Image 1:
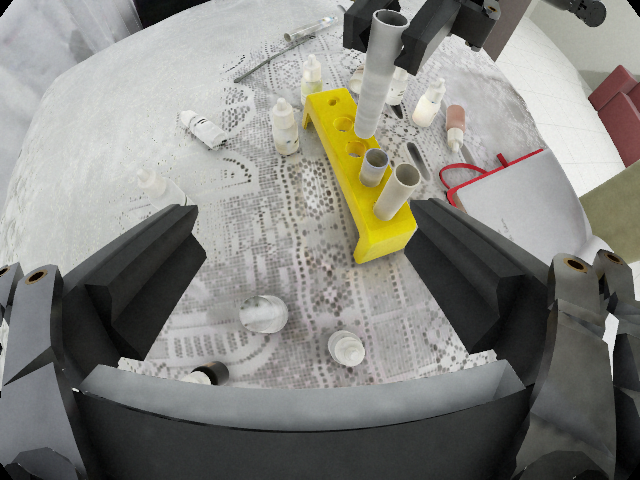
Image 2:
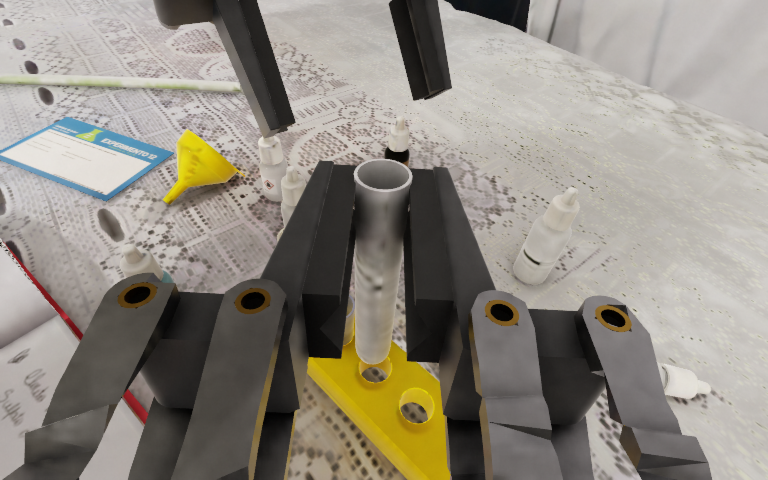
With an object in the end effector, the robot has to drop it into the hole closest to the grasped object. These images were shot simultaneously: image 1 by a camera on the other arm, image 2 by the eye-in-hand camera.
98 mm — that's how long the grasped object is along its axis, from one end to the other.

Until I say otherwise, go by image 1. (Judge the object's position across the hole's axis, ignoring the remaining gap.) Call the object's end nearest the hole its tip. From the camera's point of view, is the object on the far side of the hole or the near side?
The far side
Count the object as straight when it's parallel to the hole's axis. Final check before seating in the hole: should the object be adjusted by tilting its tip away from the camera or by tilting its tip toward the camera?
It should be adjusted by tilting its tip 4° toward the camera.
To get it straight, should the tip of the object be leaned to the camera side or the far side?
Lean it 4° to the camera side.
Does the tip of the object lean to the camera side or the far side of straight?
It leans to the far side, by 4°.
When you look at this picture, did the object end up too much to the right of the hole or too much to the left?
right
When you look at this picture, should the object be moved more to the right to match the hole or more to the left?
left
